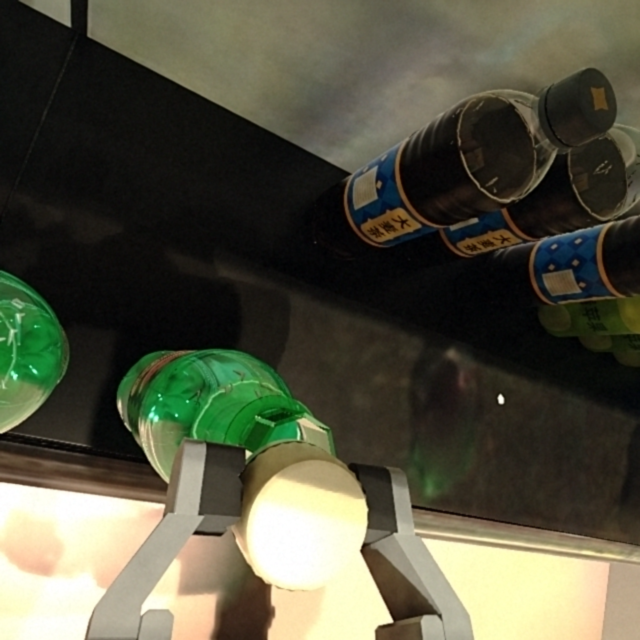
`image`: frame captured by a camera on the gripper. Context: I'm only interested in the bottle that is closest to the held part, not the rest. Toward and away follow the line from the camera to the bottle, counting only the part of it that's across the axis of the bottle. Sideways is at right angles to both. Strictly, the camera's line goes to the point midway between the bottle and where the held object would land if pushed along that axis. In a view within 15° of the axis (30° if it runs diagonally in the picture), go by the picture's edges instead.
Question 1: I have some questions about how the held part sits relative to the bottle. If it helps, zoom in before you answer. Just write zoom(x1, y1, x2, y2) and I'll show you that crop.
zoom(130, 350, 410, 630)
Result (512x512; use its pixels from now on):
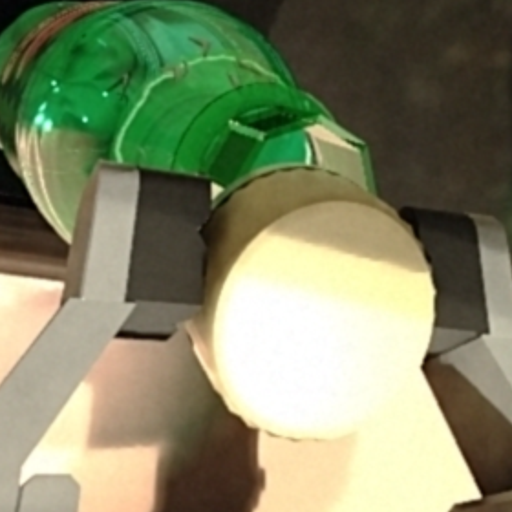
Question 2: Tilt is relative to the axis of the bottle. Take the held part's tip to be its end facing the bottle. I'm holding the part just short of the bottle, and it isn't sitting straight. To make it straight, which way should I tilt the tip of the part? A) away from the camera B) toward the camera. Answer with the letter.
B
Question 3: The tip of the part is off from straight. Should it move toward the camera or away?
toward
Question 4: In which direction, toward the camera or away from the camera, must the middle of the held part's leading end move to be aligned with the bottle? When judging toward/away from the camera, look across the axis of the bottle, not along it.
away
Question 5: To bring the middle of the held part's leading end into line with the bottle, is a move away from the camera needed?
yes
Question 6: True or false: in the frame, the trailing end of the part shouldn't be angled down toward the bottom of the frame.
True
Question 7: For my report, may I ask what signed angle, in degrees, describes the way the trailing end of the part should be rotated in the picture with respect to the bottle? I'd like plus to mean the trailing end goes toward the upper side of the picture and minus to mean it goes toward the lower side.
+4.7°
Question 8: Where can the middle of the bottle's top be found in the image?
[305, 198]
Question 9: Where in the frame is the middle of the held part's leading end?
[286, 272]
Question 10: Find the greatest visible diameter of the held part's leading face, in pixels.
229 px
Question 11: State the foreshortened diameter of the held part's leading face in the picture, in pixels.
200 px
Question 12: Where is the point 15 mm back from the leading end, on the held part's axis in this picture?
[319, 308]
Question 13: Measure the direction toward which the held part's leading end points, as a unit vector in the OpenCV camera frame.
[-0.34, 0.05, 0.94]
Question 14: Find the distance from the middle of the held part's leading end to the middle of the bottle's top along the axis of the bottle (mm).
7 mm
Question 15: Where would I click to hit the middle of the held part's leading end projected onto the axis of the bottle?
[327, 208]
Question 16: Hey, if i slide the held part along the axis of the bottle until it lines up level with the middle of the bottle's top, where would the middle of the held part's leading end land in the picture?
[266, 258]
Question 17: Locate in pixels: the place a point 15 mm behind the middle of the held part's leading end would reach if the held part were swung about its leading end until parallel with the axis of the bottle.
[333, 304]
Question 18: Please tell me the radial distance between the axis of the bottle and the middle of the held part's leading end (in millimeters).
10 mm
